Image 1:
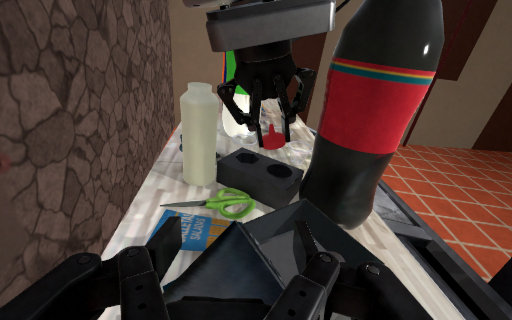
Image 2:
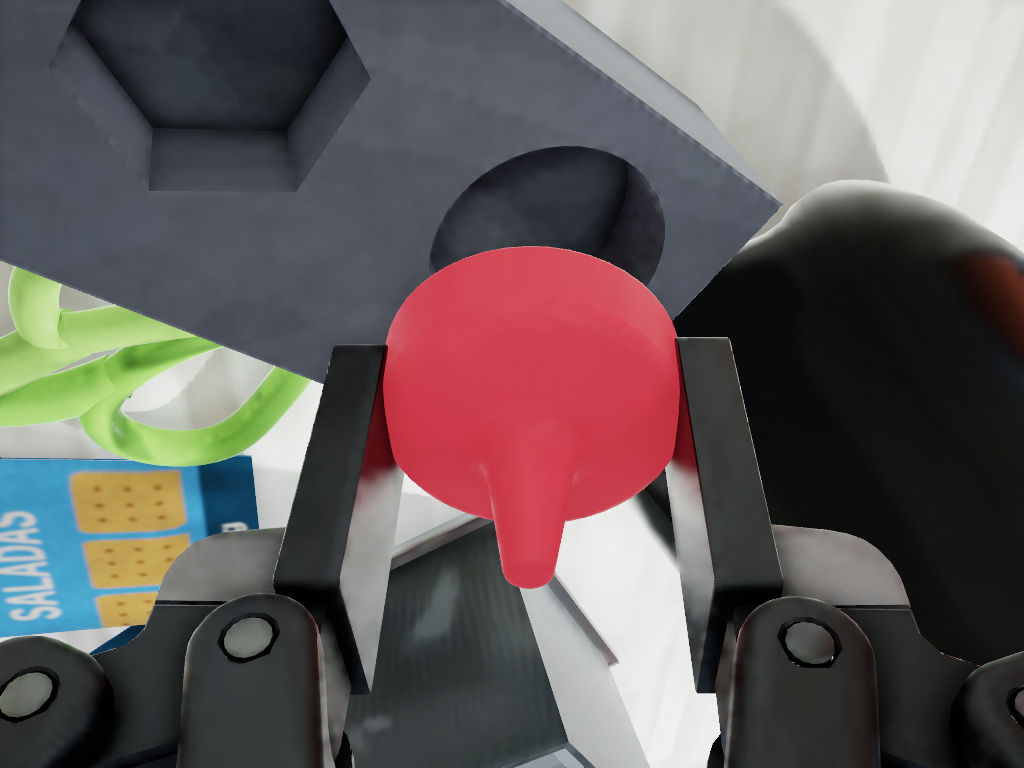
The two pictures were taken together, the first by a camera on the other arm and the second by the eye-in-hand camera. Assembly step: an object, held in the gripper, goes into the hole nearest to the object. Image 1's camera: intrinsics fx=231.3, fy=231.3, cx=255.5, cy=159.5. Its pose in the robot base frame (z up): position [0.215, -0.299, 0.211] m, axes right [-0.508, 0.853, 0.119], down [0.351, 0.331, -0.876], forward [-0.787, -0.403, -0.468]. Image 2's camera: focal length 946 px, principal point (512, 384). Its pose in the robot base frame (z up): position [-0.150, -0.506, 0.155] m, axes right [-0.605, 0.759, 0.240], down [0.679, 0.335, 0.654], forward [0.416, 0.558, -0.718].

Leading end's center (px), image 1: (273, 143)
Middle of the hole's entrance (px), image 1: (279, 170)
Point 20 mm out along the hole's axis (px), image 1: (281, 160)
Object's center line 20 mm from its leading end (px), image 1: (272, 132)
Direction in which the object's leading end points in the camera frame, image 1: [0.15, 0.85, 0.50]
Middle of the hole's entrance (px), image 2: (549, 257)
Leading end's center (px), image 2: (531, 367)
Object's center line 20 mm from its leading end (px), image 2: (530, 478)
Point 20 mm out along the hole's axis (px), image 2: (582, 326)
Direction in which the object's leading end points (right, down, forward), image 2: [0.03, -0.68, 0.73]
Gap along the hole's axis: 41.8 mm
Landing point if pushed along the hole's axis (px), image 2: (467, 206)
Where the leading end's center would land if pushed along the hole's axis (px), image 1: (269, 166)

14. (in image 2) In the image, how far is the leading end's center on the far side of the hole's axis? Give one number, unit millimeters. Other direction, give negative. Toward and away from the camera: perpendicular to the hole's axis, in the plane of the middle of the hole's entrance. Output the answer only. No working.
-16.9

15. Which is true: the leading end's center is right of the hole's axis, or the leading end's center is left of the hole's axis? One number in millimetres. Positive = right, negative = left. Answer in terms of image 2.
-9.2

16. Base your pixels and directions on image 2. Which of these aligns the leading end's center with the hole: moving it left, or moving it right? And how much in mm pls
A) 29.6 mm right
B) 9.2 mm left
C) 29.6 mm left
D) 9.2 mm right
D

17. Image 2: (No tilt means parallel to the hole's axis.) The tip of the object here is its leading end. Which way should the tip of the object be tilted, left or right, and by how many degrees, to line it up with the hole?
Left, 14.6 degrees

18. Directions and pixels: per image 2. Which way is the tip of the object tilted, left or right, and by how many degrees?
Right, 14.6 degrees

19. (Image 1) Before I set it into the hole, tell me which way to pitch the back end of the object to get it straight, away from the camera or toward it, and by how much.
Away from the camera by 5.0°

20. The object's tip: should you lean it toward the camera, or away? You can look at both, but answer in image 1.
toward
